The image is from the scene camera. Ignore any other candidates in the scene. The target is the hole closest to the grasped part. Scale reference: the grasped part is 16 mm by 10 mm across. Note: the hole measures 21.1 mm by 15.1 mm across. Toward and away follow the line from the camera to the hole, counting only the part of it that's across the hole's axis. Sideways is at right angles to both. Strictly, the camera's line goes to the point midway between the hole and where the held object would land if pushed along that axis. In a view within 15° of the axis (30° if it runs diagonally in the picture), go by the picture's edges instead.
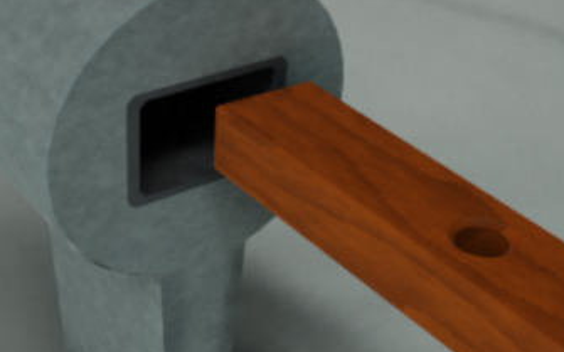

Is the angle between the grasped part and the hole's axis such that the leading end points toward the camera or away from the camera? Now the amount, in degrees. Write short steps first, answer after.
If it were straight, the grasped part would be seen about 47° from end-on
It's seen about 45° from end-on
Its back end leans 47 - 45 = 2° toward the camera, so its leading end points away from the camera
Answer: away, 2°

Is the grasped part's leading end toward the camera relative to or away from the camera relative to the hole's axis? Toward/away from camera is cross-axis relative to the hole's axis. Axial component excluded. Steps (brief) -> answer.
Leading end at [261, 123], hole at [209, 130]
Gap along the axis ≈ 3.6 mm
Pushed straight in, it lands at [246, 110]
Its miss has a component of 15.0 px away from the camera
Scale that way ≈ 5.13 px/mm
Offset = 15.0 / 5.13 = 2.9 mm
Answer: away

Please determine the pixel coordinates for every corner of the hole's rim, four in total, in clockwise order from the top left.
[139, 102], [277, 64], [270, 154], [139, 199]

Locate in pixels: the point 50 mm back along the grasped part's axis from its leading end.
[527, 308]

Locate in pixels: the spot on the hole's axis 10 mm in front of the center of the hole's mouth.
[251, 166]

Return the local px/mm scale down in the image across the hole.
7.4

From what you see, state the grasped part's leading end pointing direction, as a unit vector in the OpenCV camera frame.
[-0.70, -0.42, 0.58]

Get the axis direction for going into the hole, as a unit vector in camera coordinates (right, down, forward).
[-0.69, -0.48, 0.55]
